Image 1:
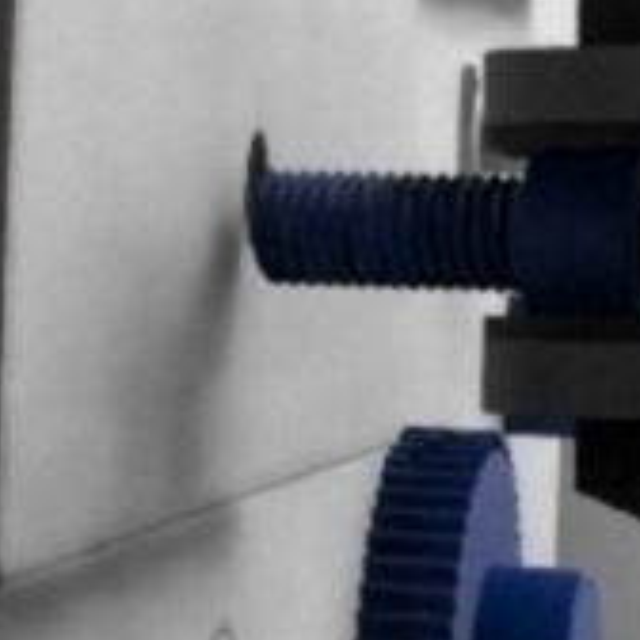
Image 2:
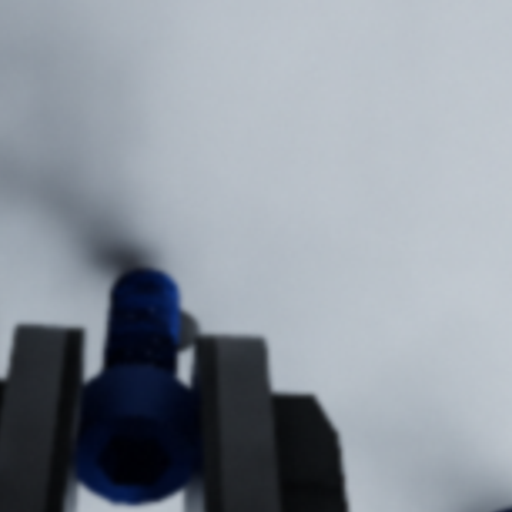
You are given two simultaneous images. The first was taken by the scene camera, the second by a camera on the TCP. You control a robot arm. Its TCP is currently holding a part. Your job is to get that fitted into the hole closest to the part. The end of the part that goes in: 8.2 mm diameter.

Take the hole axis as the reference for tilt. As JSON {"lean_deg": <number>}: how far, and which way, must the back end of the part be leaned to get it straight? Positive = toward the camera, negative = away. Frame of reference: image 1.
{"lean_deg": -11}
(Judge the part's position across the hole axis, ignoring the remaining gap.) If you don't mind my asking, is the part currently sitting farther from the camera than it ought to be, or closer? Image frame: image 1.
closer
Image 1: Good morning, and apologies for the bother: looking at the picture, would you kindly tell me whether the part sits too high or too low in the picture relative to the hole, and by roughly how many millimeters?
Too low, by 2 mm
